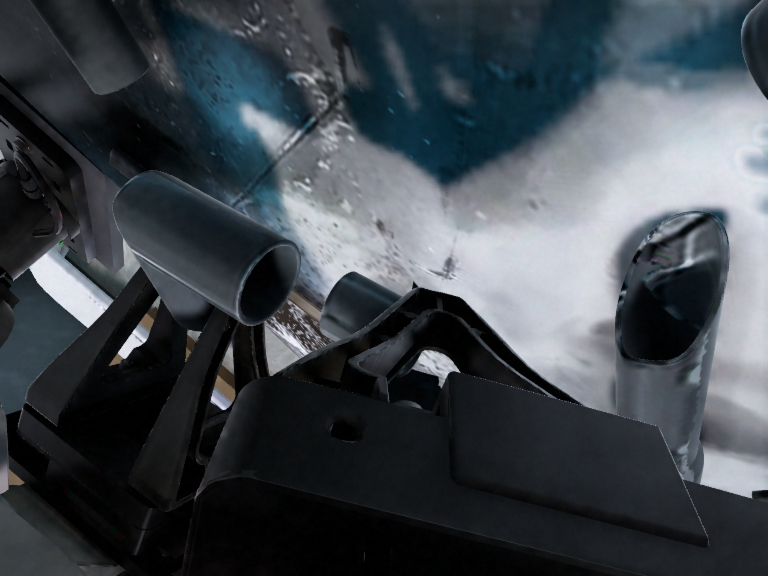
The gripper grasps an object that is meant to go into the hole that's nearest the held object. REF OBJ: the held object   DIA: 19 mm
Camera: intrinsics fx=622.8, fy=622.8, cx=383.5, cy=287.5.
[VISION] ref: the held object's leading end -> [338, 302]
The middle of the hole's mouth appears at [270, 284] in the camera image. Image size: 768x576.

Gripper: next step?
Shift the object 5.1 mm down in the image and 4.9 mm away from the camera. Then push it straight in.
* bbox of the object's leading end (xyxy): [316, 270, 359, 333]
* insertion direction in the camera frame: [-0.82, -0.45, 0.35]
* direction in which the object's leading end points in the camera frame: [-0.83, -0.44, 0.35]

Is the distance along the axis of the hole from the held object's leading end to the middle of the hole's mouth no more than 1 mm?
no
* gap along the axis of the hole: 23.6 mm
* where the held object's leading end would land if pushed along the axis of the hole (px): [272, 264]
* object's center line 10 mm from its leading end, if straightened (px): [368, 319]
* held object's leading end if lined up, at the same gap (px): [335, 322]
